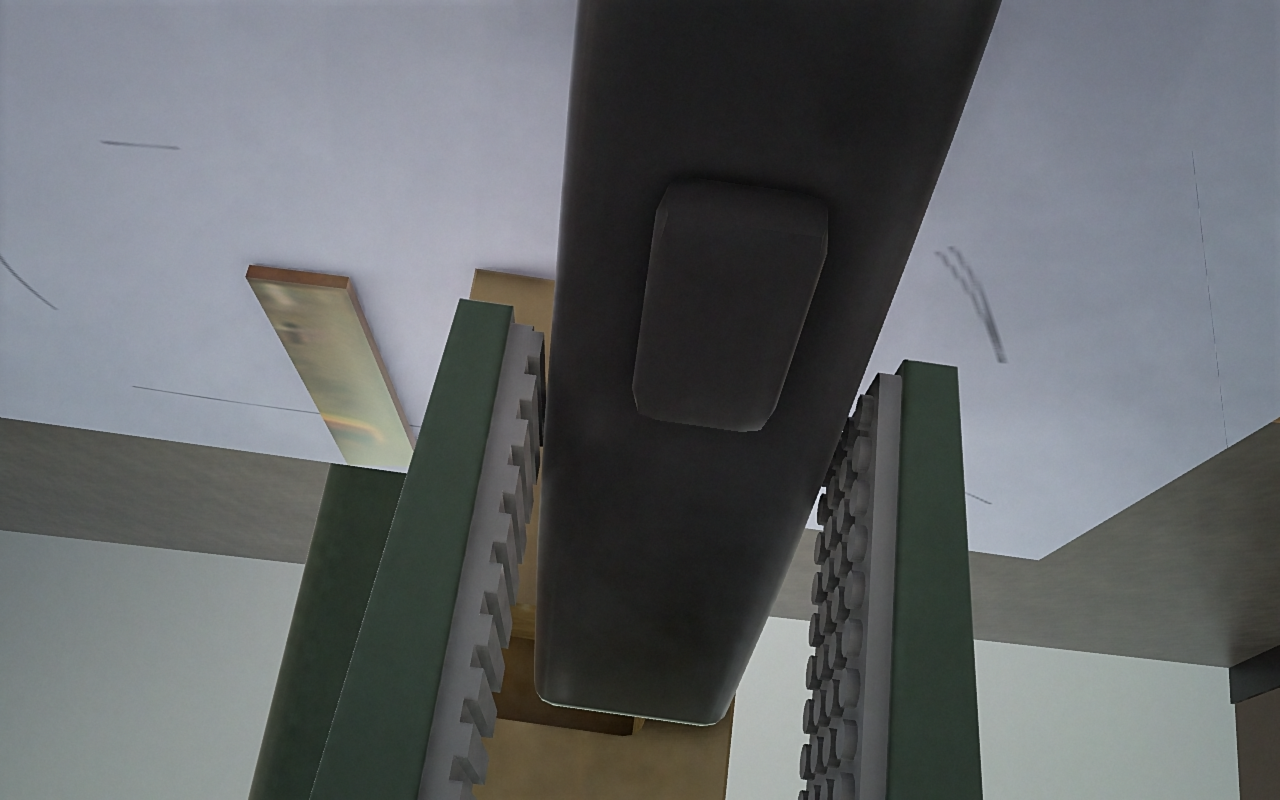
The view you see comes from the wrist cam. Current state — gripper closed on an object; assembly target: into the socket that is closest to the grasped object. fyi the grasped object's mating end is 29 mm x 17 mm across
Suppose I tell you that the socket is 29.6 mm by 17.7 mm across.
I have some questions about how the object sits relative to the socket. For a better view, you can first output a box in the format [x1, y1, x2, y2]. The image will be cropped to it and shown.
[350, 120, 1030, 800]
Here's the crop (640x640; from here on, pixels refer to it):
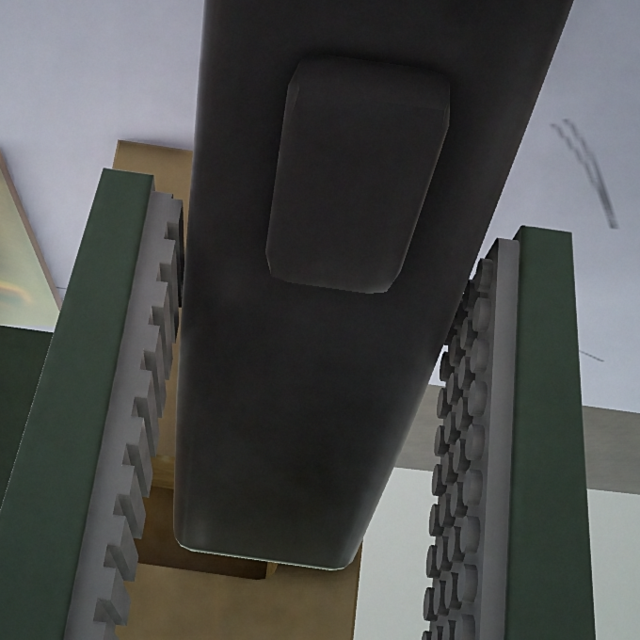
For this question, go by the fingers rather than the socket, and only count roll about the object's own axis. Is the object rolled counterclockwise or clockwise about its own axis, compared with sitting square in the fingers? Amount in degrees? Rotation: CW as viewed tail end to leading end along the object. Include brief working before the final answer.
Across its leading end, its midline runs from (180, 501) to (353, 525)
Square in the fingers, that would run from (180, 501) to (353, 525)
So it's rolled about 0°
=> 0°
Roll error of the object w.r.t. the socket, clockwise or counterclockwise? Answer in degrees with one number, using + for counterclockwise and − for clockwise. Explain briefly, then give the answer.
Across its leading end, its midline runs from (180, 501) to (353, 525)
Matched to the socket, that would run from (180, 501) to (353, 525)
So it's rolled about 0°
=> 0
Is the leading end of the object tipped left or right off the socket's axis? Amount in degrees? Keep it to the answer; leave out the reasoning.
left, 1°
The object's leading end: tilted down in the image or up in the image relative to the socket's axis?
down
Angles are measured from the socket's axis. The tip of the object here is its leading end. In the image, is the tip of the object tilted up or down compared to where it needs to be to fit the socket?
down
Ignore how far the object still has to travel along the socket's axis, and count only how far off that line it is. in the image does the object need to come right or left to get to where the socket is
left
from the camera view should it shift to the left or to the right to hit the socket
to the left
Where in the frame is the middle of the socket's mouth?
(193, 514)
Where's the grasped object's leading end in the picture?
(267, 513)
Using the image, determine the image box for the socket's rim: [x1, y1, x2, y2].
[93, 448, 289, 582]
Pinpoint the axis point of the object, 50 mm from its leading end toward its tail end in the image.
(297, 369)
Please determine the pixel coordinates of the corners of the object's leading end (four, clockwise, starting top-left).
(188, 453), (357, 477), (349, 575), (172, 551)
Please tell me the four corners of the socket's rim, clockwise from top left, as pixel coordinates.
(113, 448), (289, 473), (275, 582), (93, 556)
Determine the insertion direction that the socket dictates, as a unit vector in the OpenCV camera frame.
[-0.07, 0.36, 0.93]
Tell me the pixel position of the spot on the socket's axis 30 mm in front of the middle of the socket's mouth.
(194, 482)
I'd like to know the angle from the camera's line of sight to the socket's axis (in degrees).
8°
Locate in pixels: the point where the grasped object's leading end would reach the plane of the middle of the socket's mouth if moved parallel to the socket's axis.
(266, 515)
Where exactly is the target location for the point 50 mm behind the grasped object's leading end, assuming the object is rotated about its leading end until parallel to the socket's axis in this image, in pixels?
(295, 451)
